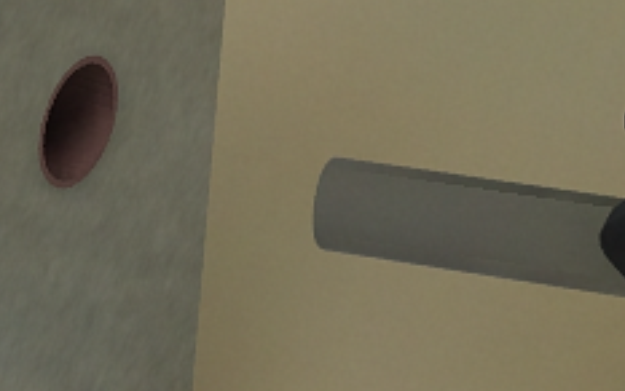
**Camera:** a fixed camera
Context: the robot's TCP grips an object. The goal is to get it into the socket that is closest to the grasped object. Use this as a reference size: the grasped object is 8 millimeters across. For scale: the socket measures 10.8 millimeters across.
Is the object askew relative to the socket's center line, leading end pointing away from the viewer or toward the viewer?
toward
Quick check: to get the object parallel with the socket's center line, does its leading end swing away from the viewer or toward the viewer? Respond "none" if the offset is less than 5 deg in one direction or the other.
away
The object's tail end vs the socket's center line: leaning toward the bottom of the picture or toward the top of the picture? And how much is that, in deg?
10 deg up
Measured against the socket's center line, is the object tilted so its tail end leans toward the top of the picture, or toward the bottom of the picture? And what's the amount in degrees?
10 deg up
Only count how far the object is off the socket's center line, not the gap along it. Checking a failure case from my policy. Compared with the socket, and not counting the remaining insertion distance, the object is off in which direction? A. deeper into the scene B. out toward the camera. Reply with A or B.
A
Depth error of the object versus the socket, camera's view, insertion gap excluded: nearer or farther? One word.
farther
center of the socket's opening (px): (79, 122)
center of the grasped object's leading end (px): (325, 202)
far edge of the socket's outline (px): (108, 131)
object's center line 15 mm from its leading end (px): (500, 228)
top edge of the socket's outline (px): (98, 63)
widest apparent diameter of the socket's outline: 122 px
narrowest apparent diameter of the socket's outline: 62 px
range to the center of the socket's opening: 24.0 cm
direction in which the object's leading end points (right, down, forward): [-0.91, -0.12, 0.39]
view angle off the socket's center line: 60 deg
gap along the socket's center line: 23.5 mm
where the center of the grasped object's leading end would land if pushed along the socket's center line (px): (96, 126)
